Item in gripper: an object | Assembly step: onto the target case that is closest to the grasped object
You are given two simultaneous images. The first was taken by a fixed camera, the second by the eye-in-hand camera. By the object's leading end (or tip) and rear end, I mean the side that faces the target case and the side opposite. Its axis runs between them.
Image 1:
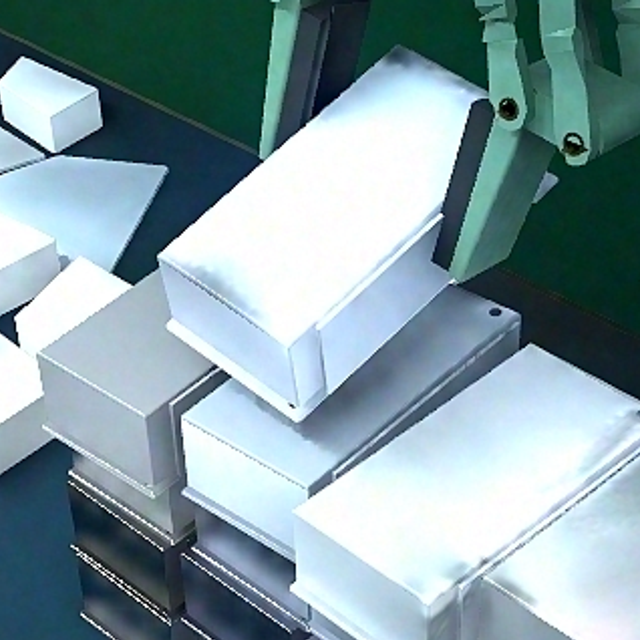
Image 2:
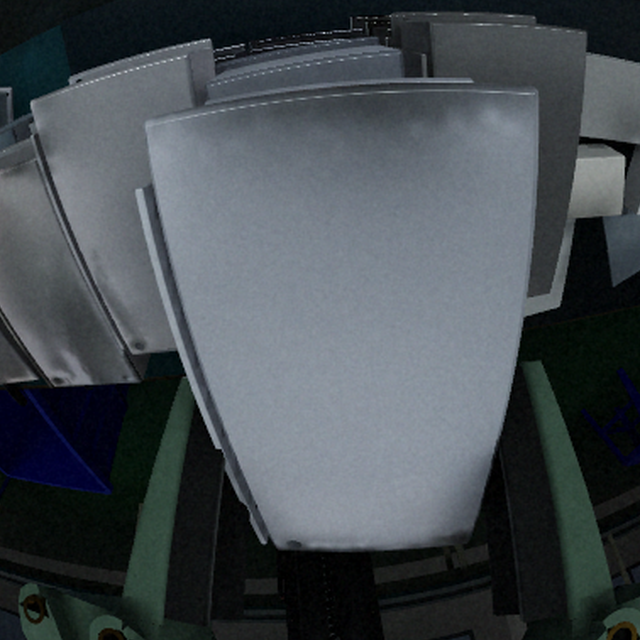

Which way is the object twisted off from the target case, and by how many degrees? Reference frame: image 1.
Clockwise, 3°
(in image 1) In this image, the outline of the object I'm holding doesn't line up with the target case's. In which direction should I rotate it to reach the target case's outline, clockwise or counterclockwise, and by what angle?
Counterclockwise, 3°.
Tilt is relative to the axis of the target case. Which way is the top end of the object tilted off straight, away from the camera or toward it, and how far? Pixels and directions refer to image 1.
Toward the camera, 15 degrees
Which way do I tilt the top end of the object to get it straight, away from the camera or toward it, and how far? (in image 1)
Away from the camera, 15 degrees
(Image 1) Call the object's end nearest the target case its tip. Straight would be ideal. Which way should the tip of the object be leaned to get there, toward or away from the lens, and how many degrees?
Toward the lens, 15°
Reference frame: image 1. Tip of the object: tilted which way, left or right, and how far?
3° to the right
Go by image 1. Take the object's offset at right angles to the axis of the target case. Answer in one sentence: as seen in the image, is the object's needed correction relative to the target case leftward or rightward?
Its needed correction is leftward.
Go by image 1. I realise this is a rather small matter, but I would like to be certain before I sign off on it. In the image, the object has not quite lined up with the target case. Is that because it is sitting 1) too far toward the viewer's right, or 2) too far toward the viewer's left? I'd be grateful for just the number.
1
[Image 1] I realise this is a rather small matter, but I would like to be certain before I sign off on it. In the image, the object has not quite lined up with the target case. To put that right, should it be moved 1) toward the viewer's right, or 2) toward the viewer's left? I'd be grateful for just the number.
2
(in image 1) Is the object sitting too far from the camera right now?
Yes
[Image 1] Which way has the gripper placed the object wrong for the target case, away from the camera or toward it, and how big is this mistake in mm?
Away from the camera, 7.1 mm.
